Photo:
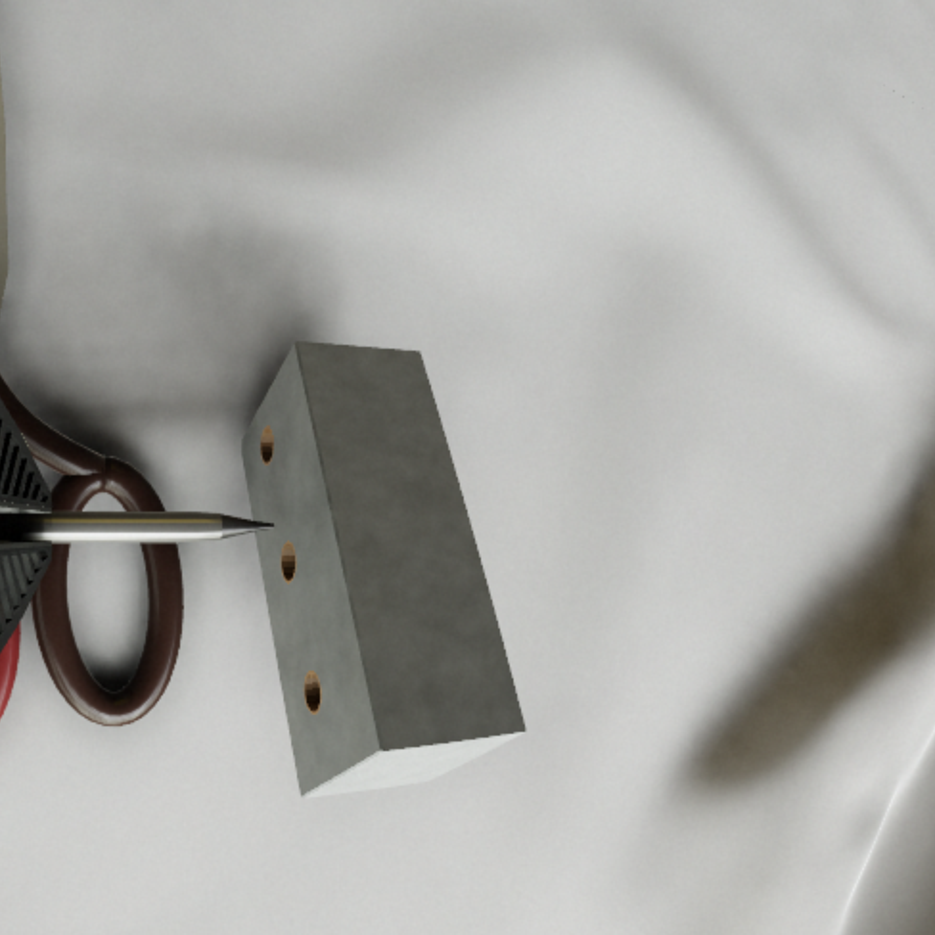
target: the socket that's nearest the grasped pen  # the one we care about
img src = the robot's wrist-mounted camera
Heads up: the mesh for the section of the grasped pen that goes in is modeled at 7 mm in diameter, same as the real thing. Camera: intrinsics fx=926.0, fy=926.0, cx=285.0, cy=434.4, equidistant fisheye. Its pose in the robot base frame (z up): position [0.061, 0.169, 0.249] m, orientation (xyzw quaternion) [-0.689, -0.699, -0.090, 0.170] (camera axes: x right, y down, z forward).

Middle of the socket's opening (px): (288, 562)
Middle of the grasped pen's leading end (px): (274, 526)
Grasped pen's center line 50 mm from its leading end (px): (68, 527)
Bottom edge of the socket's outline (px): (288, 580)
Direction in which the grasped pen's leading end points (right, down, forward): [0.95, 0.02, 0.31]
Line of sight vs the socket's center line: 69°
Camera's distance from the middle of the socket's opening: 22.3 cm
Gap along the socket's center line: 1.8 mm
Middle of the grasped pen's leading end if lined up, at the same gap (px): (281, 562)
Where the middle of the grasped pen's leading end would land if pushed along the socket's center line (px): (281, 526)

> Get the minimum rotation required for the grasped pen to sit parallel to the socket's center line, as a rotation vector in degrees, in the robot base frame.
[-3, 0, -1]

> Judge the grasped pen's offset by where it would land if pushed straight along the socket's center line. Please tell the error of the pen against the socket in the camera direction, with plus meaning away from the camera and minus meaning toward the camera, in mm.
+4.3 mm

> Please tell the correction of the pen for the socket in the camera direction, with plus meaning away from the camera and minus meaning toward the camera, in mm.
-4.3 mm

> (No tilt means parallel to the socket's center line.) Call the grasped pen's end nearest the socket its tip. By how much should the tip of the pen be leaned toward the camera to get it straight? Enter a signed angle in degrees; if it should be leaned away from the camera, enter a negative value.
-3°

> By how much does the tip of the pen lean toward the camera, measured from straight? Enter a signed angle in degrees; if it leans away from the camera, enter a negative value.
3°

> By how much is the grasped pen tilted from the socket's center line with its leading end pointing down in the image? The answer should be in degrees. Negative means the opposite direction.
-1

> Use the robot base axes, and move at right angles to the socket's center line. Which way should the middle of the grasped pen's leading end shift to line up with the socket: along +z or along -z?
+z

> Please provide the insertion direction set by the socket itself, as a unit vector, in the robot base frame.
[0.00, 1.00, 0.00]

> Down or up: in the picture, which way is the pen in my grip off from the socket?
up

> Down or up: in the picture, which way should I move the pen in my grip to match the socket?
down

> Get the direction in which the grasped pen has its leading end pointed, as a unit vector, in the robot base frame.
[-0.01, 1.00, 0.06]
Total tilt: 3°
